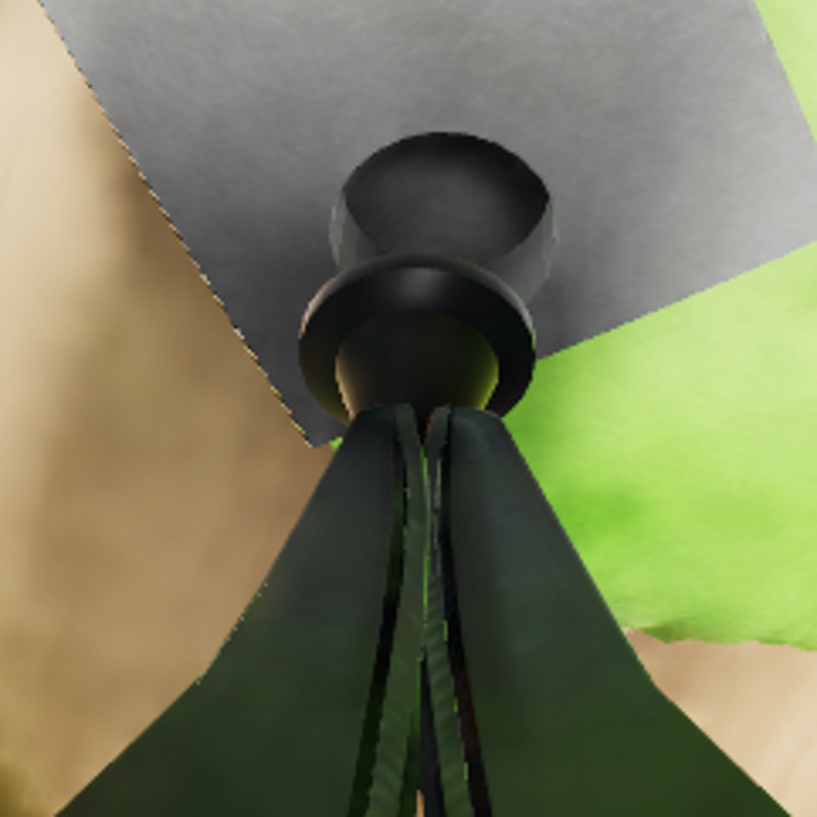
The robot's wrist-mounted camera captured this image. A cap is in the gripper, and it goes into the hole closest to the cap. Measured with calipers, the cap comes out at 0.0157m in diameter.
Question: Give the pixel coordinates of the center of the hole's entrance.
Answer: (444, 236)

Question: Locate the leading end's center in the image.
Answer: (417, 334)

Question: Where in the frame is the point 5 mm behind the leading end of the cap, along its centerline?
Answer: (416, 383)

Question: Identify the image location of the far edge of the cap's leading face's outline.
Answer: (413, 418)

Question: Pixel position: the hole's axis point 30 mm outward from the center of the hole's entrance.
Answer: (434, 467)

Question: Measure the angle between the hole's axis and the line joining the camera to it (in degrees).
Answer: 28°

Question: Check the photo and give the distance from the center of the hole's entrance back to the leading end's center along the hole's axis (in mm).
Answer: 15 mm

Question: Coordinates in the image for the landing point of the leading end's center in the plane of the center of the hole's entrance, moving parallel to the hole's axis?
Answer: (424, 236)

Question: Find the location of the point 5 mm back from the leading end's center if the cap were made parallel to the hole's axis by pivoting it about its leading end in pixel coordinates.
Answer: (415, 373)

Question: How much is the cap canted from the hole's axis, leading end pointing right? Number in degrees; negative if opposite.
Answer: -1

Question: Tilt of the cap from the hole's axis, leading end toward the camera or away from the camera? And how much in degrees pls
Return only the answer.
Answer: toward, 9°

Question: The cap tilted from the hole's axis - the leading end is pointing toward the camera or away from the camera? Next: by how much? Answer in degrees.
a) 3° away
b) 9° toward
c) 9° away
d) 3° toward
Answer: b
